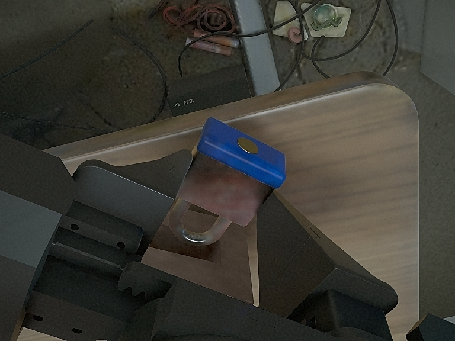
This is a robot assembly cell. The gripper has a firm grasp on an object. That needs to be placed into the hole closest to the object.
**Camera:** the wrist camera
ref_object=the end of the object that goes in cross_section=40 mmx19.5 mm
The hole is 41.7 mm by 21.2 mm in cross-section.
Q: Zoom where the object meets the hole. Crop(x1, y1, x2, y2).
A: crop(70, 71, 340, 341)
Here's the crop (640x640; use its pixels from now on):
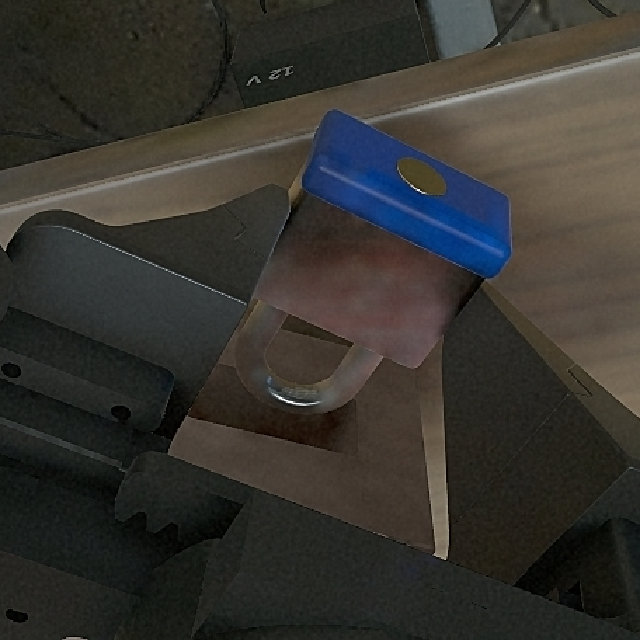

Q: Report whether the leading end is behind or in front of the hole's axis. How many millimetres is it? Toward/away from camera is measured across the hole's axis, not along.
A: 4.9 mm in front

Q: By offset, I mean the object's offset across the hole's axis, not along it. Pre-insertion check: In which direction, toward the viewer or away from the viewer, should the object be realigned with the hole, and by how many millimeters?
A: Away from the viewer, 4.9 mm

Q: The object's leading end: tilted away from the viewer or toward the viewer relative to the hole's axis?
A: Away

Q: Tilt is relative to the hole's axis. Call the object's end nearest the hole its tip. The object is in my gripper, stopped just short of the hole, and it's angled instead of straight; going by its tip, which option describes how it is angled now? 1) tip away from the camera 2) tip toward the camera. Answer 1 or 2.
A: 1

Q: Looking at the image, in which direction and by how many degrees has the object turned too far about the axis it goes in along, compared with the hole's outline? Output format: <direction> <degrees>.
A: clockwise 5

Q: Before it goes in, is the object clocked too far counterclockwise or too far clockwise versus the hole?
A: clockwise

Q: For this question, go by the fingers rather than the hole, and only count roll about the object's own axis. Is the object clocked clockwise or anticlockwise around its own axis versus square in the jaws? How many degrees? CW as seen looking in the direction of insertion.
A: 2 degrees clockwise

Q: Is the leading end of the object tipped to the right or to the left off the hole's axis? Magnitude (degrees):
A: 9 degrees left

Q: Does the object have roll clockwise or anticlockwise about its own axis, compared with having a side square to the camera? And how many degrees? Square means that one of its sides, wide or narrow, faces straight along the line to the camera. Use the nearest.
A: 14 degrees anticlockwise
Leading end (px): (273, 402)
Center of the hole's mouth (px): (274, 406)
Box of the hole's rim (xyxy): [182, 357, 358, 457]
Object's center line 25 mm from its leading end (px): (319, 332)
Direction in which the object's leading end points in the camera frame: [-0.46, 0.71, 0.54]
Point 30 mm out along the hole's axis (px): (312, 307)
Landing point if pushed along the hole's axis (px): (267, 418)
